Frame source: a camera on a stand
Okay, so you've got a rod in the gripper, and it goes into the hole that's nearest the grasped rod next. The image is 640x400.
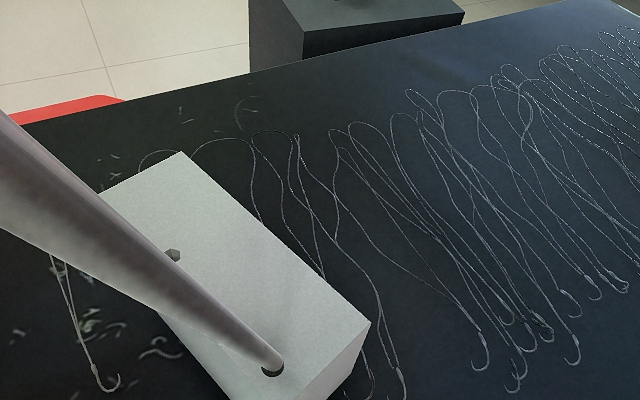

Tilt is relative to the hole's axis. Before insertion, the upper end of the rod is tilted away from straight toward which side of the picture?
Left

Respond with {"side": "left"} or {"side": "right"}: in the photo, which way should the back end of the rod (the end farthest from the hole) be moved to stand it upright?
{"side": "right"}

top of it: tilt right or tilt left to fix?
right

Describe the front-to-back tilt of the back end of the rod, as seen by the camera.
Leaning toward the camera
